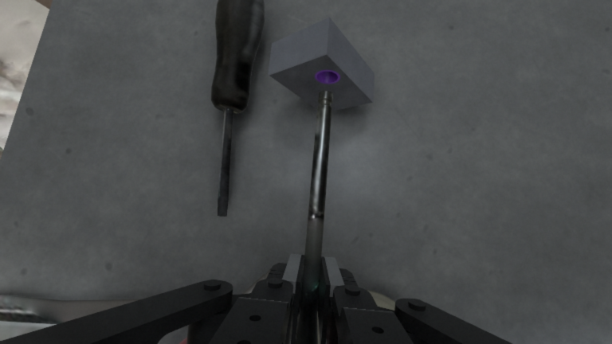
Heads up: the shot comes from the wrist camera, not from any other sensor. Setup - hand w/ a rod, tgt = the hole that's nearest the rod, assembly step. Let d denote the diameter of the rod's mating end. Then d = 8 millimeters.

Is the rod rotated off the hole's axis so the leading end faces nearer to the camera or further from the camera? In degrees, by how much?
Further, 4 deg
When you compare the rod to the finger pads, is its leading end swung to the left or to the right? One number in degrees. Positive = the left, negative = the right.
0
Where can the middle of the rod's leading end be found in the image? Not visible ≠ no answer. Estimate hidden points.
(325, 94)
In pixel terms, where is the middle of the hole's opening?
(327, 77)
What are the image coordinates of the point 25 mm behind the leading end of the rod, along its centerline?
(322, 135)
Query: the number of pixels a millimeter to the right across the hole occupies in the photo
1.8
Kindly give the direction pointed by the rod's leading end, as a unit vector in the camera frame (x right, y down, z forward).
[0.09, -0.96, 0.26]
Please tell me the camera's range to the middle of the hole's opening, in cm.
16.2 cm
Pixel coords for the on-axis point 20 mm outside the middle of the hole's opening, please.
(324, 110)
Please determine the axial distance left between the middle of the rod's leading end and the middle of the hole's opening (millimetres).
10.0 mm
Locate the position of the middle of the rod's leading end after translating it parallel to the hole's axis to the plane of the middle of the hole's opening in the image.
(326, 77)
